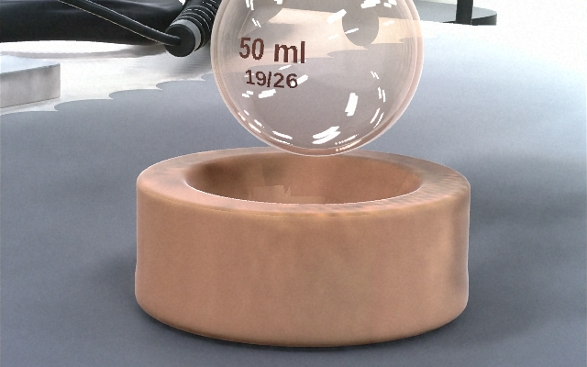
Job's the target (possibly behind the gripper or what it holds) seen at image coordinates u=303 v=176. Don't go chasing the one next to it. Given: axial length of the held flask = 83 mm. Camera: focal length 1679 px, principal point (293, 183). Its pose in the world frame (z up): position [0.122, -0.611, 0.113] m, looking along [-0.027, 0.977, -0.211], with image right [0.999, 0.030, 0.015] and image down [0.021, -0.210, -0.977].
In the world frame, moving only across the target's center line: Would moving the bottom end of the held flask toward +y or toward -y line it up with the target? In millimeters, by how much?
6 mm -y
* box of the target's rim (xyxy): [185, 153, 422, 203]
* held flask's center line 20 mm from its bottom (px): (317, 71)
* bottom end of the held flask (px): (316, 153)
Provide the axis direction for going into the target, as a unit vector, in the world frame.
[0.00, 0.00, -1.00]
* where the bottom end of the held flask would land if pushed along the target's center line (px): (316, 172)
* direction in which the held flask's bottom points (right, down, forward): [0.00, 0.97, 0.24]
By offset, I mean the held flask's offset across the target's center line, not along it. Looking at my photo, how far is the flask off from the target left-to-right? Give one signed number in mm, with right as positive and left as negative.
+3 mm
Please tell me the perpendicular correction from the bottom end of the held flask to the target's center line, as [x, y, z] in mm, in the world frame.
[-2.9, -5.5, 0.0]
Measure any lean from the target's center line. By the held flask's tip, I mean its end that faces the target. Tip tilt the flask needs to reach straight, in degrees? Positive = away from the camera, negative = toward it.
-1.8°
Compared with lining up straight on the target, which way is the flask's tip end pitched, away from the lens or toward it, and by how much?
Away from the lens, 1.8°
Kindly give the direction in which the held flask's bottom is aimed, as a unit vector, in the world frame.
[0.01, 0.03, -1.00]
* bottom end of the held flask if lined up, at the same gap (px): (303, 158)
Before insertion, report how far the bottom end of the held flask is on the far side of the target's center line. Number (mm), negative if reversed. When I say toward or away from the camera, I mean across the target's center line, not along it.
5
